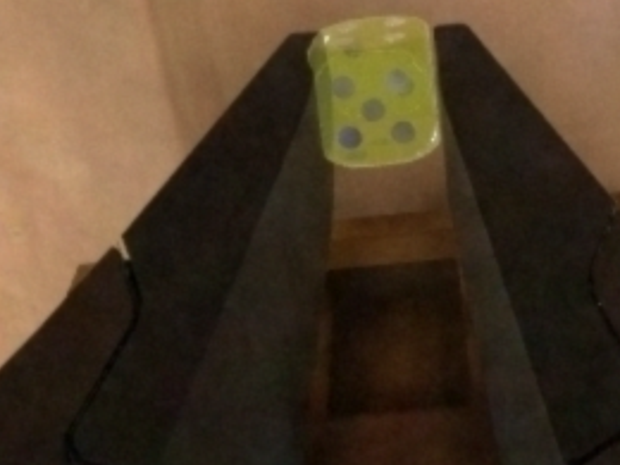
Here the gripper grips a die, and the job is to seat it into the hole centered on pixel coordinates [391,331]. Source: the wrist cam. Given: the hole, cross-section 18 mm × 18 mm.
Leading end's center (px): (383,140)
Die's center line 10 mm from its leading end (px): (373,62)
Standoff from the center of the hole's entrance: 0.0193 m
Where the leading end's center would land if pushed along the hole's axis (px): (399,238)

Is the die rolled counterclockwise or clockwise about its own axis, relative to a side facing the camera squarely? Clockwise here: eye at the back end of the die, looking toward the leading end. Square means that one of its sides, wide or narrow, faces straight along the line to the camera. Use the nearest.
Clockwise

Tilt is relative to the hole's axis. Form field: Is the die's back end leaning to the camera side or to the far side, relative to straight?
The back end leans 22° to the far side.

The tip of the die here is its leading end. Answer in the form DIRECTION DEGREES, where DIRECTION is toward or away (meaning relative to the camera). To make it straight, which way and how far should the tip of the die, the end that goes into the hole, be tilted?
away 22

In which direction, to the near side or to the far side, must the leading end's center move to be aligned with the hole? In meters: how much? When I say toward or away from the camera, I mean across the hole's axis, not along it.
0.0123 m to the near side

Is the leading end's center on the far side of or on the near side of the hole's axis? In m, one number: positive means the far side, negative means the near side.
0.0123

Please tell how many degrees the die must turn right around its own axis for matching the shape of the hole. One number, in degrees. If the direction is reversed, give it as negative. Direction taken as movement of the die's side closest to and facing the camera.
0
